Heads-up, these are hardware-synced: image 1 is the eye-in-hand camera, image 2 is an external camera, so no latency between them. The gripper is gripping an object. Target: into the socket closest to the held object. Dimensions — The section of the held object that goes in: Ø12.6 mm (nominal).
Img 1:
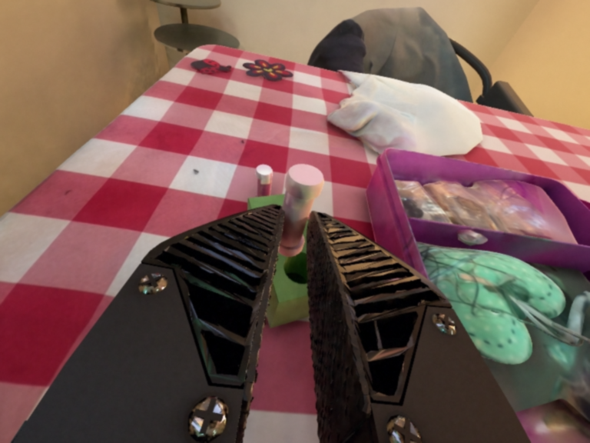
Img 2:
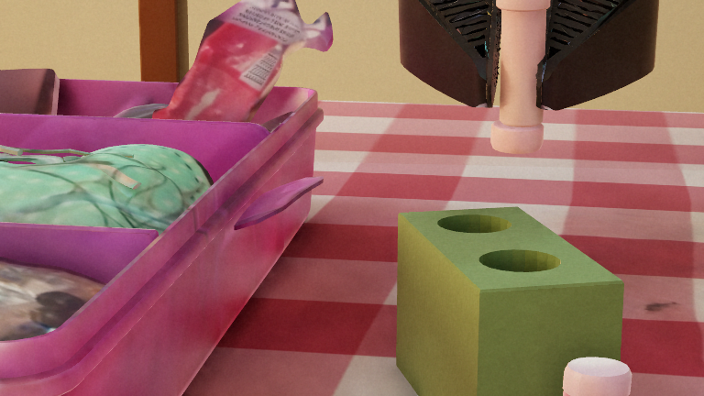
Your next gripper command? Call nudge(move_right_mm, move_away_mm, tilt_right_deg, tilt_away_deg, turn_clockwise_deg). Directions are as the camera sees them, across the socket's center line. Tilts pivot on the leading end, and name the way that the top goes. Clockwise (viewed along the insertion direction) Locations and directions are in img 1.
nudge(9.1, 3.3, 1, -3, 0)
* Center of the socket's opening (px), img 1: (301, 267)
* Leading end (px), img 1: (288, 246)
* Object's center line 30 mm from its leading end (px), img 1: (301, 195)
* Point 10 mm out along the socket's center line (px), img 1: (305, 257)
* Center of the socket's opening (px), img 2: (474, 223)
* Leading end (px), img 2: (516, 147)
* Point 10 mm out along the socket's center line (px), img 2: (475, 183)
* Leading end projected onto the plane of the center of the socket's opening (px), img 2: (514, 224)
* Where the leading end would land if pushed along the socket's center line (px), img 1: (282, 266)

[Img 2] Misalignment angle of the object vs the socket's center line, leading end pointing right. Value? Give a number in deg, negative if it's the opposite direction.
0

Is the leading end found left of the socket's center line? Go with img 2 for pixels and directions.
No

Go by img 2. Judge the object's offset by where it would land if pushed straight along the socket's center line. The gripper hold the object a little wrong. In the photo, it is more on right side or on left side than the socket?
Right side
